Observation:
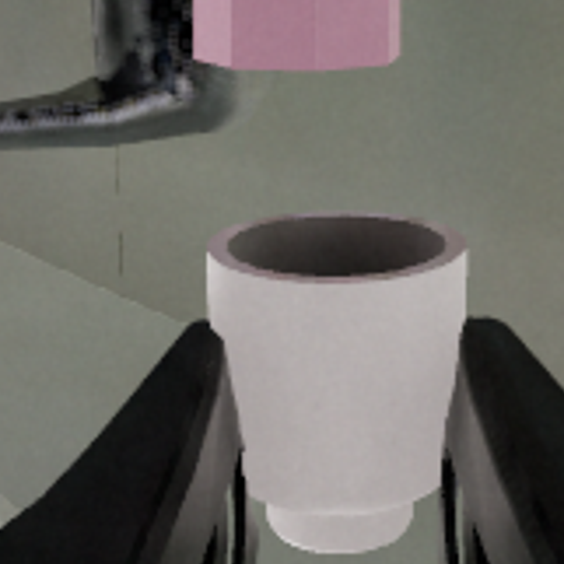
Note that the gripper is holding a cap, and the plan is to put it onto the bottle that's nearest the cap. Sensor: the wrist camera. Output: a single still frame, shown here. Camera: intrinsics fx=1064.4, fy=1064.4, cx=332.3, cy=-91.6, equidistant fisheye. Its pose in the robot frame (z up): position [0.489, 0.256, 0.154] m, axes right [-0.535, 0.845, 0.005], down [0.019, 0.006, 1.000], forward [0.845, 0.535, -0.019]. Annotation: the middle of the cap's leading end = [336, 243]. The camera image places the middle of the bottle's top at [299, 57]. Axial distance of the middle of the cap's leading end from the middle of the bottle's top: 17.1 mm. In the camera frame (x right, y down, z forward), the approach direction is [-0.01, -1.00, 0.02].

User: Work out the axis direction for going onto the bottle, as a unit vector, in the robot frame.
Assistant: [0.00, 0.00, -1.00]
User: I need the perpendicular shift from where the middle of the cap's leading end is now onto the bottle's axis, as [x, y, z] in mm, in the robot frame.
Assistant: [2.1, -2.5, 0.0]
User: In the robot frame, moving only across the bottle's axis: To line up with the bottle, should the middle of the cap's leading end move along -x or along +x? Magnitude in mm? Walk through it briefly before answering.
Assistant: Move right ≈ -3.2 mm, along [-0.52, 0.85, 0.00]
Move to the far side ≈ 0.4 mm, along [0.85, 0.52, 0.00]
x: -3.2 × -0.52 + 0.4 × 0.85 = 2.0 mm
Answer: +x, 2.0 mm
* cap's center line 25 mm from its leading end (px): [339, 482]
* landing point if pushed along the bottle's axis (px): [335, 58]
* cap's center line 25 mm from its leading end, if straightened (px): [337, 480]
